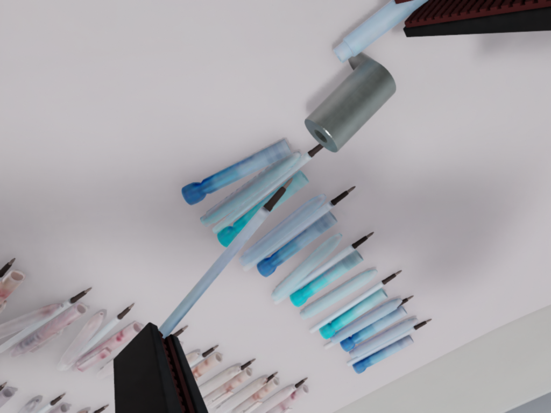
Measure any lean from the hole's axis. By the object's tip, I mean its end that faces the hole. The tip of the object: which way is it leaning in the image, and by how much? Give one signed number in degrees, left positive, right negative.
4°
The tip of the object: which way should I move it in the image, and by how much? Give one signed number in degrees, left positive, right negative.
-4°
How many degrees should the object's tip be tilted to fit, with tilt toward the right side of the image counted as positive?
4°
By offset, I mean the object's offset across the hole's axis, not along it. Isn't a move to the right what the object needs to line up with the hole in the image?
No
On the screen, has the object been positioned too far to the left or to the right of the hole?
It has been positioned too far to the right.
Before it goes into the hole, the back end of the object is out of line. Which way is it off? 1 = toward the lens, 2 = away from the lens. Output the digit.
1
